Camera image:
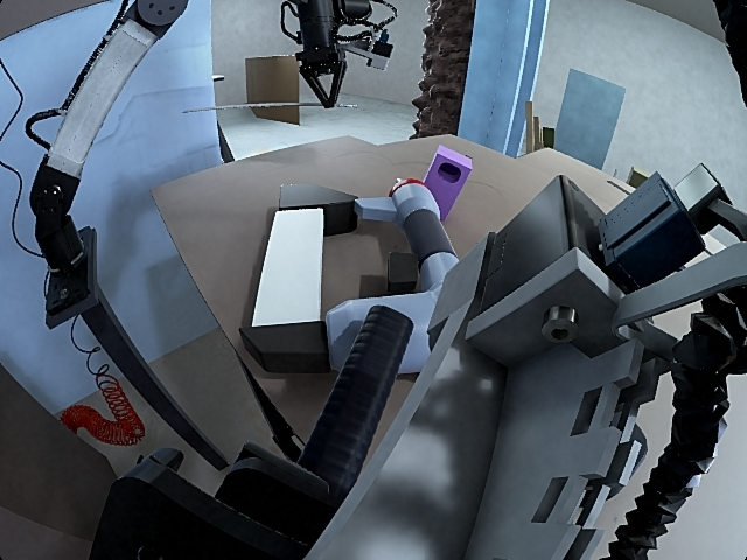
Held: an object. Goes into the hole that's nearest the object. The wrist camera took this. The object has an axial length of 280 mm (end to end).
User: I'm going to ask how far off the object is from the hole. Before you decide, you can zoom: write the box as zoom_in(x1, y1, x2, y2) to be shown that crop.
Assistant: zoom_in(130, 130, 530, 530)
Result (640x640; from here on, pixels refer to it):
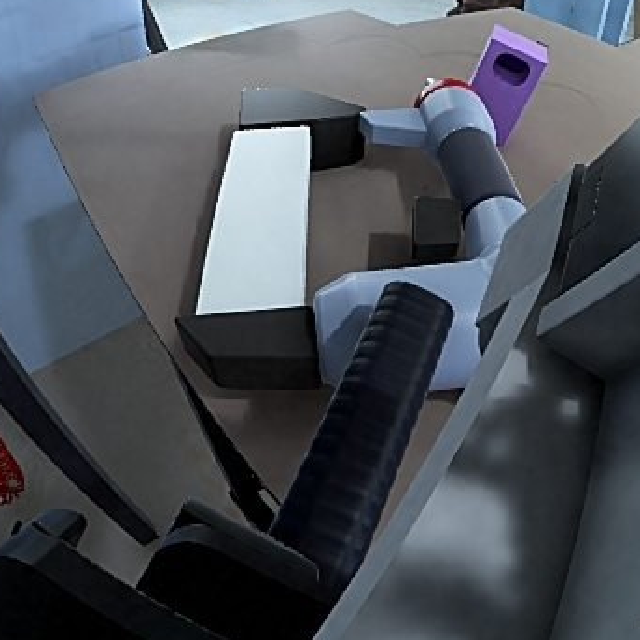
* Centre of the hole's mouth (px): (510, 69)
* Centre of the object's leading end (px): (417, 303)
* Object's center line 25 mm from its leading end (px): (397, 354)
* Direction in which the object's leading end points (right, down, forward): [0.32, -0.63, 0.71]
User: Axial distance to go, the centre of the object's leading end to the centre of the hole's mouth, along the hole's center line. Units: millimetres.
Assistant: Hard to tell from this far: about 271 to 317 mm. A closer look would help.
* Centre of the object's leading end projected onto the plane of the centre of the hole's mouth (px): (485, 61)
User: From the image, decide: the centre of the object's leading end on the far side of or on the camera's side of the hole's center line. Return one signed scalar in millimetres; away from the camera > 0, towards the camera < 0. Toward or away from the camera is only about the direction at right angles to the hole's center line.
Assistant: -2.2
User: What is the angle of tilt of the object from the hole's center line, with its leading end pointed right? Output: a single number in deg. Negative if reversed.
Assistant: 4
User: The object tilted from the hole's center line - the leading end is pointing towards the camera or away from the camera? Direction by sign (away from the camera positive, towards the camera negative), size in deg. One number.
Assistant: -2
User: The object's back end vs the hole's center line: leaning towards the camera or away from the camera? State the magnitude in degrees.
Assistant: 2 degrees away
